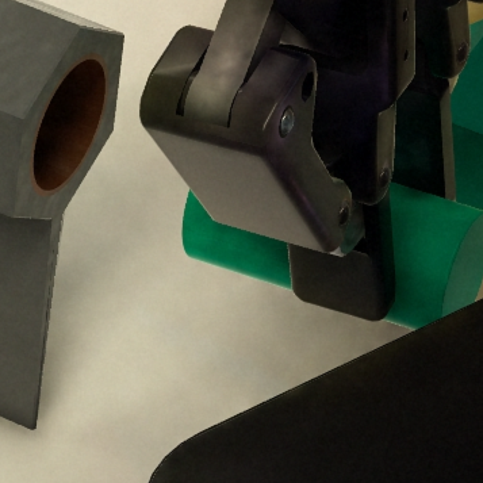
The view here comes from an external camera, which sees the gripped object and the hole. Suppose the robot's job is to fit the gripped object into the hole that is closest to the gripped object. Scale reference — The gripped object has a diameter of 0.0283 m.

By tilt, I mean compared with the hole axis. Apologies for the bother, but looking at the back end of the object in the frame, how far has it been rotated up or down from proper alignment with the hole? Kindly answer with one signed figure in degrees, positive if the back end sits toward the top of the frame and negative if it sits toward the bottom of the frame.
+4.2°

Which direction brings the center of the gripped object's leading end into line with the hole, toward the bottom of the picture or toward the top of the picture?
up

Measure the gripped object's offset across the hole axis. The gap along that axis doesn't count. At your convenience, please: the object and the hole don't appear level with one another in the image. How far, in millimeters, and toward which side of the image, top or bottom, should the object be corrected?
Toward the top, 2.8 mm

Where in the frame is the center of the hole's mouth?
(69, 125)

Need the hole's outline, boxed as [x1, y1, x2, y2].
[33, 59, 105, 190]

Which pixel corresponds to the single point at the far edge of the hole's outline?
(94, 135)

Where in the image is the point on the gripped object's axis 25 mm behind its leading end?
(315, 228)

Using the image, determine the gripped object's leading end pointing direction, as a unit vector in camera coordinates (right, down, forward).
[-0.89, -0.29, 0.36]

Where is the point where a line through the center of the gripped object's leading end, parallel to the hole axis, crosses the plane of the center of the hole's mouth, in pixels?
(65, 137)

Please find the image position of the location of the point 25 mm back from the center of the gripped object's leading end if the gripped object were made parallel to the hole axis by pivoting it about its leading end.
(312, 236)
